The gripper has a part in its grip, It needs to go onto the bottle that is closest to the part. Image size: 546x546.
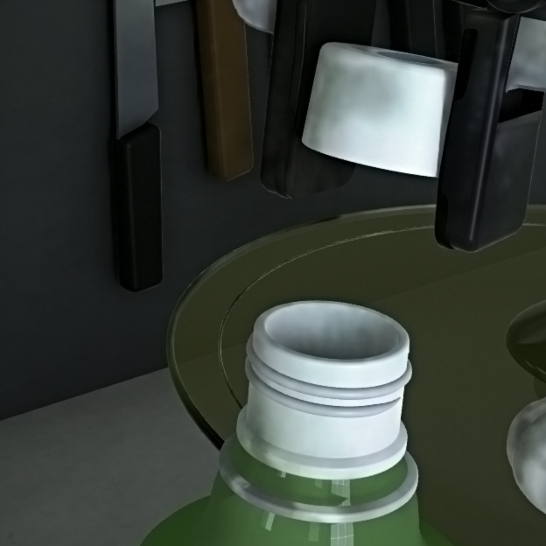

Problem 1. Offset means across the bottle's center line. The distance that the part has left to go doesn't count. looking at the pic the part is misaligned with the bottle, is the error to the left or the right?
to the right

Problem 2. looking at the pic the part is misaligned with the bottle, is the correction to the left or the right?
to the left

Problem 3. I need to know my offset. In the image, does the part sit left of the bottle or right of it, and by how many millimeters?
Right of it, 6.8 mm

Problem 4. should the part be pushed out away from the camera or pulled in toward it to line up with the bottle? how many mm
pulled in toward the camera, 10.4 mm

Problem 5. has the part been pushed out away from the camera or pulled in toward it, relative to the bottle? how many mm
pushed out away from the camera, 10.4 mm

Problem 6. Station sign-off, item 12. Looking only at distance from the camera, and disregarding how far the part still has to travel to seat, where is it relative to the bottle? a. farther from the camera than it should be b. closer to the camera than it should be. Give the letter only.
a

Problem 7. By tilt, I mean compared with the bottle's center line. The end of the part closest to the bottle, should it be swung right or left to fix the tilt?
It should be swung right.

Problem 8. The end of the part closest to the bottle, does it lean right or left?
It leans left.

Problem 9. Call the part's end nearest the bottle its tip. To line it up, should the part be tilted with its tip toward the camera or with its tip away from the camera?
Tilt it 9° with its tip away from the camera.
